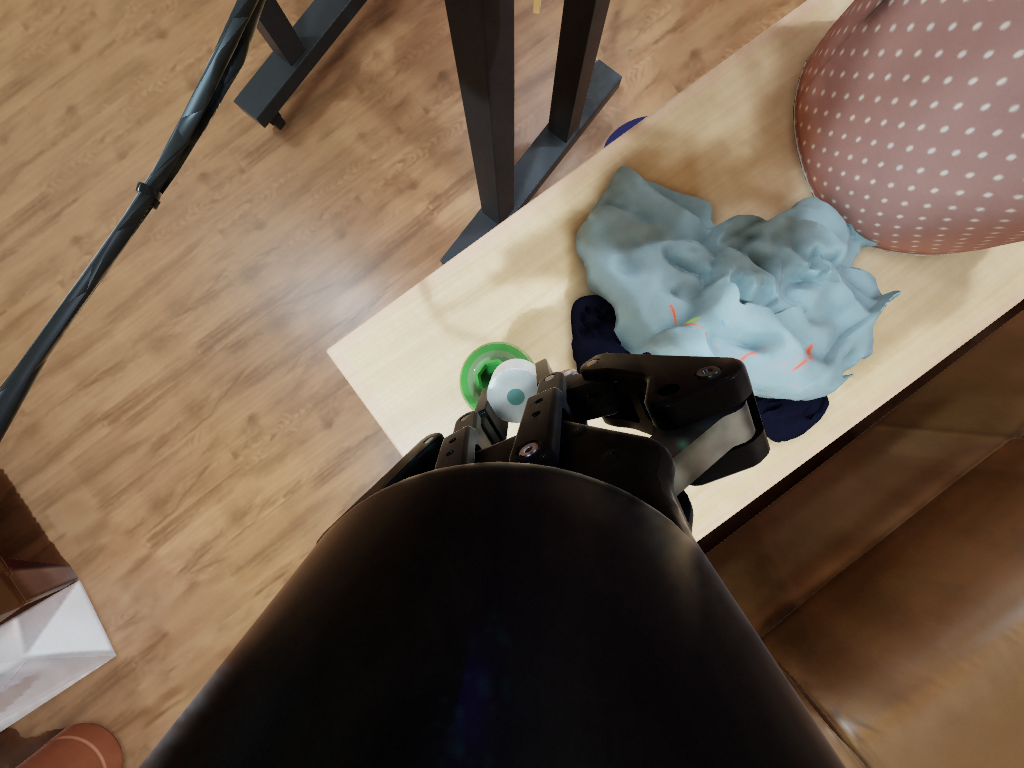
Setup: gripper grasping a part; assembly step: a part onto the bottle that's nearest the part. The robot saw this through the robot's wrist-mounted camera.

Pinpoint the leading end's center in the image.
[517, 383]
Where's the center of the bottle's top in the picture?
[494, 378]
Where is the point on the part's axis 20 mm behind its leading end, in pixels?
[515, 396]
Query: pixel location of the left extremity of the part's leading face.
[491, 383]
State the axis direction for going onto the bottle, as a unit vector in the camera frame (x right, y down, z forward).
[0.00, 0.02, 1.00]
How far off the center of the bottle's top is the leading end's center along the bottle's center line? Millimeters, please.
Hard to tell from nearly end-on: about 10 to 30 mm. A look from the side would help.
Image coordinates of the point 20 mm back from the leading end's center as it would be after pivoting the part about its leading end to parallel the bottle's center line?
[517, 382]
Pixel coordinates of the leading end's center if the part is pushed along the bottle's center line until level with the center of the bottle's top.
[516, 384]
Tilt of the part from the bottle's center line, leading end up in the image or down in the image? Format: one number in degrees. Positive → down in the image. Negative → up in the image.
-20.3
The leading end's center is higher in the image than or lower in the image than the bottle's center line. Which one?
lower
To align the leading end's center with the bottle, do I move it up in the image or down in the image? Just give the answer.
up
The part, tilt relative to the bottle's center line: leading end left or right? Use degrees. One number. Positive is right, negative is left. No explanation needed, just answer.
2.5
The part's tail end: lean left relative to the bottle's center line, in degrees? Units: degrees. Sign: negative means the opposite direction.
2.5
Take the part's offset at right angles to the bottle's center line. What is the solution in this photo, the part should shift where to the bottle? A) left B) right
A
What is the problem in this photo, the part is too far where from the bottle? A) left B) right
B
